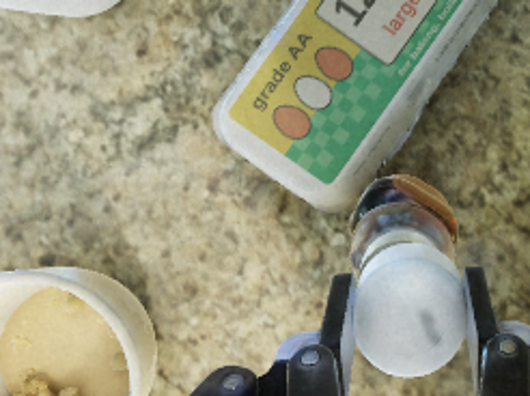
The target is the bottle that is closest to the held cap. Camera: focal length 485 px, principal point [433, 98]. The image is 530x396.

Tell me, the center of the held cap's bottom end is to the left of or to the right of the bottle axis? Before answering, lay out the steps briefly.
Leading end at [410, 298], bottle at [400, 284]
Gap along the axis ≈ 14.6 mm
Pushed straight on, it lands at [410, 284]
Its miss has a component of 10.2 px right
Scale that way ≈ 2.49 px/mm
Offset = 10.2 / 2.49 = 4.1 mm
So: right
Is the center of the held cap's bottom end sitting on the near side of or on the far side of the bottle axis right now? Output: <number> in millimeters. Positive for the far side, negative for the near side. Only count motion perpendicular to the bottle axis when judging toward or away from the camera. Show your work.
Leading end at [410, 298], bottle at [400, 284]
Gap along the axis ≈ 14.6 mm
Pushed straight on, it lands at [410, 284]
Its miss has a component of 0.6 px to the near side
Scale that way ≈ 2.5 px/mm
Offset = 0.6 / 2.5 = 0.2 mm
So: -0.2
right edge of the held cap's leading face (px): [465, 299]
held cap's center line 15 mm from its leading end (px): [410, 313]
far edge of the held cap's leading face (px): [408, 356]
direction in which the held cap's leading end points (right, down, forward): [-0.03, 0.09, 1.00]
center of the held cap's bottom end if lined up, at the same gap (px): [399, 299]
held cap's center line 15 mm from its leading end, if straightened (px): [410, 316]
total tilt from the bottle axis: 4 degrees
